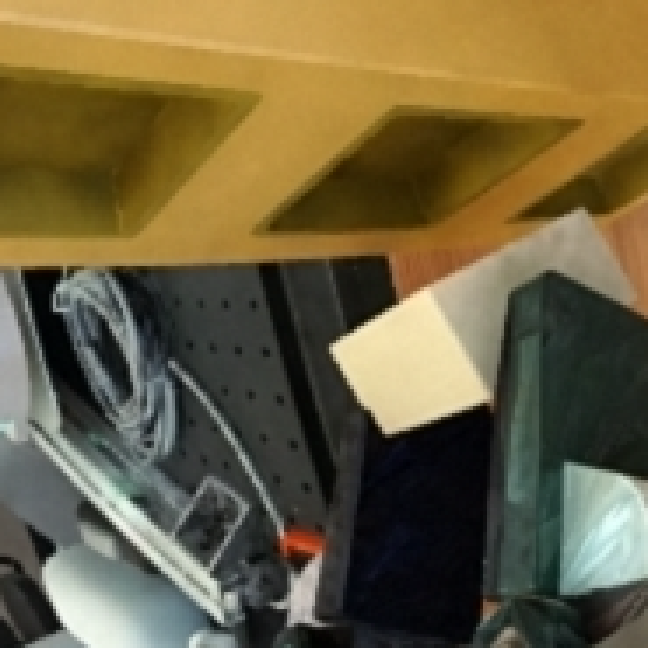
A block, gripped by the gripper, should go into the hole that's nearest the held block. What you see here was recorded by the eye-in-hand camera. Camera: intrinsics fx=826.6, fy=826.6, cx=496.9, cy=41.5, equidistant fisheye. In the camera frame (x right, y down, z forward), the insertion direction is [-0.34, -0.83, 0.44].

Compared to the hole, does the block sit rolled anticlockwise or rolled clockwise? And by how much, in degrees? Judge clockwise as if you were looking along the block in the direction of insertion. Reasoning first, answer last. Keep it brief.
Across its leading end, its midline runs from (366, 322) to (524, 243)
Matched to the hole, that would run from (377, 315) to (512, 250)
So it's rolled about 11° anticlockwise
So: anticlockwise, 11°
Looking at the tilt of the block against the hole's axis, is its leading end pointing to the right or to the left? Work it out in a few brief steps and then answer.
Leading end at (451, 280)
10 mm back along its center line: (488, 344)
If it were straight, that would be at (477, 349)
The difference has a component of 12.3 px to the right
At about 7.56 px/mm, that's 12.3 / 7.56 = 1.6 mm
Its back end leans asin(1.6 / 10) = 9° that way, so its leading end points to the left
So: left
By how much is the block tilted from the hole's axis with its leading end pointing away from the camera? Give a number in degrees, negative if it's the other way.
-10
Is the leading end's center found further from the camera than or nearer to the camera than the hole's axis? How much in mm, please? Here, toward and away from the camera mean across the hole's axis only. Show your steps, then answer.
Leading end at (451, 280), hole at (416, 180)
Gap along the axis ≈ 15.0 mm
Pushed straight in, it lands at (416, 181)
Its miss has a component of 0.8 px further from the camera
Scale that way ≈ 2.37 px/mm
Offset = 0.8 / 2.37 = 0.3 mm
So: further, 0.3 mm
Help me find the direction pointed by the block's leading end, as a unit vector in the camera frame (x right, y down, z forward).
[-0.49, -0.83, 0.26]
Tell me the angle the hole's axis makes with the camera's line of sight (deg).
71°
